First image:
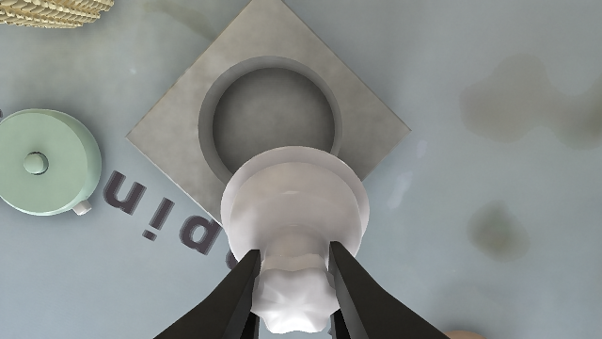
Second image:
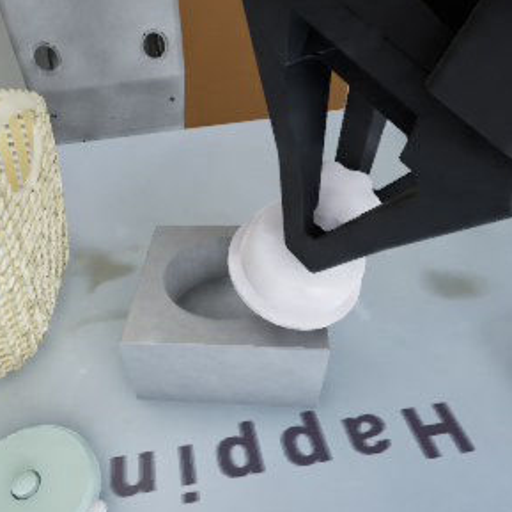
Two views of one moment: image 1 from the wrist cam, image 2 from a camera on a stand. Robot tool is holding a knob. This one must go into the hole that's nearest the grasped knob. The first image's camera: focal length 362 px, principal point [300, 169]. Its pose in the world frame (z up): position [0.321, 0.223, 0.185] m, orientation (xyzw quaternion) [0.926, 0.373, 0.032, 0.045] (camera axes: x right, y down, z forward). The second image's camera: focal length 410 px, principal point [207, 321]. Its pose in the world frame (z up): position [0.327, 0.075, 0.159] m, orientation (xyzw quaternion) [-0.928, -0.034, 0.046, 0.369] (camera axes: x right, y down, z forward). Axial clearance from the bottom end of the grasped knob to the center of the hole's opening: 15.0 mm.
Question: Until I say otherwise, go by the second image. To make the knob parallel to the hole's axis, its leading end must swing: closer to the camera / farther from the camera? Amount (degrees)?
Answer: Closer, 16°

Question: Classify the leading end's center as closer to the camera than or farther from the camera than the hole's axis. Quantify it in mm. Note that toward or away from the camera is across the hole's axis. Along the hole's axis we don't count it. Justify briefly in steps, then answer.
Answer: Leading end at [293, 269], hole at [226, 273]
Gap along the axis ≈ 15.0 mm
Pushed straight in, it lands at [289, 297]
Its miss has a component of 22.0 px closer to the camera
Scale that way ≈ 1.54 px/mm
Offset = 22.0 / 1.54 = 14.3 mm
Final answer: Closer, 14.3 mm

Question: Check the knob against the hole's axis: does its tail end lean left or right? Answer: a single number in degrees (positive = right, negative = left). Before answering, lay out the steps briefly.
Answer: Leading end at [293, 269]
30 mm back along its center line: [324, 218]
If it were straight, that would be at [301, 200]
The difference has a component of 22.8 px right
At about 3.08 px/mm, that's 22.8 / 3.08 = 7.4 mm
Its tail end leans asin(7.4 / 30) = 14° that way, so its leading end points left
Final answer: 14
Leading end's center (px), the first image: [295, 211]
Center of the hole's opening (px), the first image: [270, 129]
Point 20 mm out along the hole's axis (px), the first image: [267, 129]
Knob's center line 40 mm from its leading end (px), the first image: [294, 296]
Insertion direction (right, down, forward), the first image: [-0.02, -0.11, 0.99]
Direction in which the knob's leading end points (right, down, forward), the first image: [-0.01, -0.46, 0.89]
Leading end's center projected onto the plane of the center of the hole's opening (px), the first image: [294, 203]

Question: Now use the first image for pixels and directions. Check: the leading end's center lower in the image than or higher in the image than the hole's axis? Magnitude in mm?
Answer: Lower, 29.5 mm

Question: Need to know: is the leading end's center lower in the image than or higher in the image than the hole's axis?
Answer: Lower

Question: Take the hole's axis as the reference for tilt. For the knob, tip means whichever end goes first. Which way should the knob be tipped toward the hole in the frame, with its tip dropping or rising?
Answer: dropping

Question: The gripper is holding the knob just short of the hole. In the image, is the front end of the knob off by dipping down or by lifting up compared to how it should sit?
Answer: up
